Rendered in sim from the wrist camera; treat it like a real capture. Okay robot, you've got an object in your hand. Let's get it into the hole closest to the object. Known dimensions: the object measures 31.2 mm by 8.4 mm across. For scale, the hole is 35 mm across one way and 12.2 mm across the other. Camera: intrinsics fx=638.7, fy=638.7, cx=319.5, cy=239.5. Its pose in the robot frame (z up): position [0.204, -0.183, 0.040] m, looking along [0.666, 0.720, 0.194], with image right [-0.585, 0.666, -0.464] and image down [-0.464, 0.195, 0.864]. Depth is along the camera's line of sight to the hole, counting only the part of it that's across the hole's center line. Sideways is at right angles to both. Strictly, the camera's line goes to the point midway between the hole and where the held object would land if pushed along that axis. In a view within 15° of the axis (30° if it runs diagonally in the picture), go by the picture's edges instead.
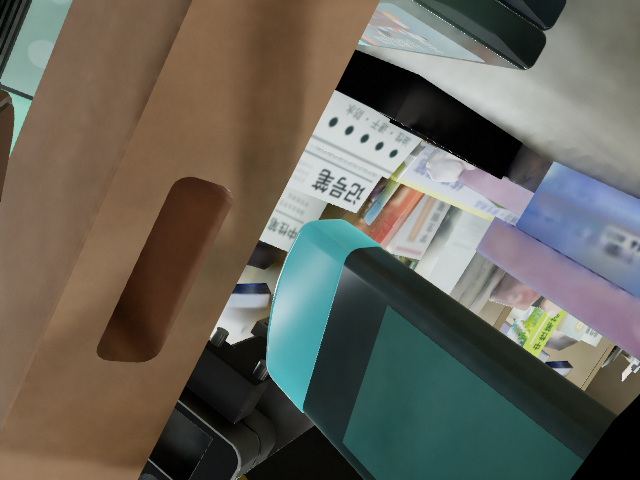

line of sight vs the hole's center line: 40.6°
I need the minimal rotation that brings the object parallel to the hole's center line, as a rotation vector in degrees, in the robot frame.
[0, 1, -1]
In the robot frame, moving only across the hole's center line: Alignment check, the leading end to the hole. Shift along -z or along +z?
+z
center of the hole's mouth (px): (165, 274)
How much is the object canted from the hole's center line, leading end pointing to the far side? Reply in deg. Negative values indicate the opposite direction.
1.0
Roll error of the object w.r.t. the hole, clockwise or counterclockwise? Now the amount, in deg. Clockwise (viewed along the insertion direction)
16.4° counterclockwise
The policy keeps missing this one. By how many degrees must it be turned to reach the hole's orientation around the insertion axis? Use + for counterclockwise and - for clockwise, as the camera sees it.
-16.4°
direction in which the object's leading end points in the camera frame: [-0.58, -0.45, 0.68]
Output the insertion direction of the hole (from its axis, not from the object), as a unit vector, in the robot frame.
[1.00, 0.00, 0.00]
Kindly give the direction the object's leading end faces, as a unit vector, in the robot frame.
[1.00, 0.01, 0.01]
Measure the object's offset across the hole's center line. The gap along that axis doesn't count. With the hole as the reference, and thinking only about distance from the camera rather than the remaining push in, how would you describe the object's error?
Further from the camera than the target
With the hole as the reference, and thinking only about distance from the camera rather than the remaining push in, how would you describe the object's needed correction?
Closer to the camera
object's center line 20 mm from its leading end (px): (362, 352)
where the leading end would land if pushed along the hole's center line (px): (258, 257)
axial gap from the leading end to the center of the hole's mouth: 10.4 mm
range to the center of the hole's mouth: 11.0 cm
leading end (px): (290, 286)
